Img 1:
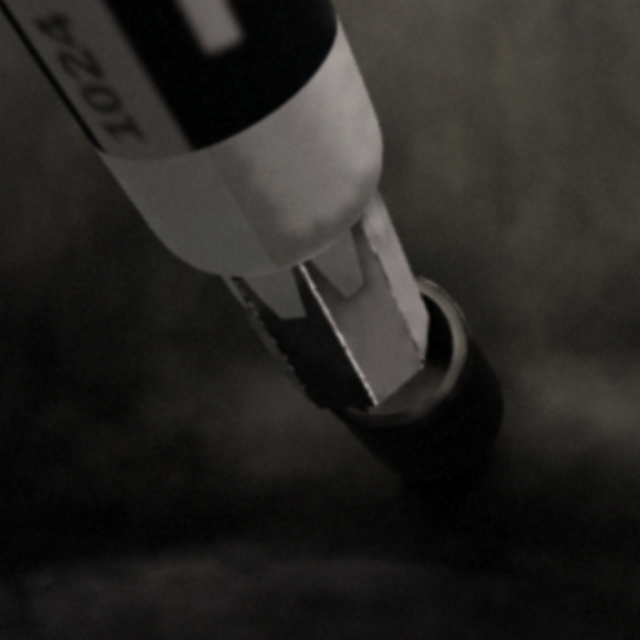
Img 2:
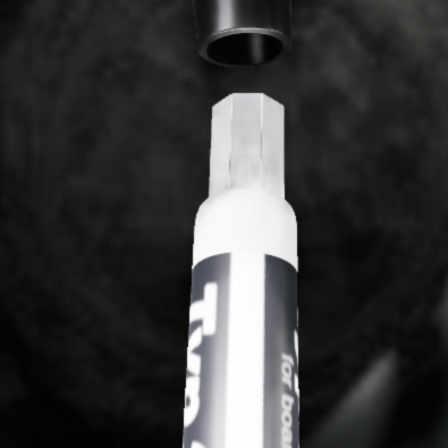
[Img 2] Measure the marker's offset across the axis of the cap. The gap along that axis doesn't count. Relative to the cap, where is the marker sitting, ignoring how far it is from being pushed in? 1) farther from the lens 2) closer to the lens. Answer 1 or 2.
1
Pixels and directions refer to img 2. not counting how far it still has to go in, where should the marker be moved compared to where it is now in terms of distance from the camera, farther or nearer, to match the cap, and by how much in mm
nearer, 3.1 mm
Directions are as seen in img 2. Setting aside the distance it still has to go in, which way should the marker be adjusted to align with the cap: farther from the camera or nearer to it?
Nearer
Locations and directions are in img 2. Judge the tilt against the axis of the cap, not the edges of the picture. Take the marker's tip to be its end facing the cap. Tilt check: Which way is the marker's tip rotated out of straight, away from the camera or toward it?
The tip is rotated 16.1° away from the camera.
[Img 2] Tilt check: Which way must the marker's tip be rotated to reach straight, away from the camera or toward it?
The tip must be rotated 16.1° toward the camera.
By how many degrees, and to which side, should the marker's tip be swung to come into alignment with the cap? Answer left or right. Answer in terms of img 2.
3.9 degrees, left
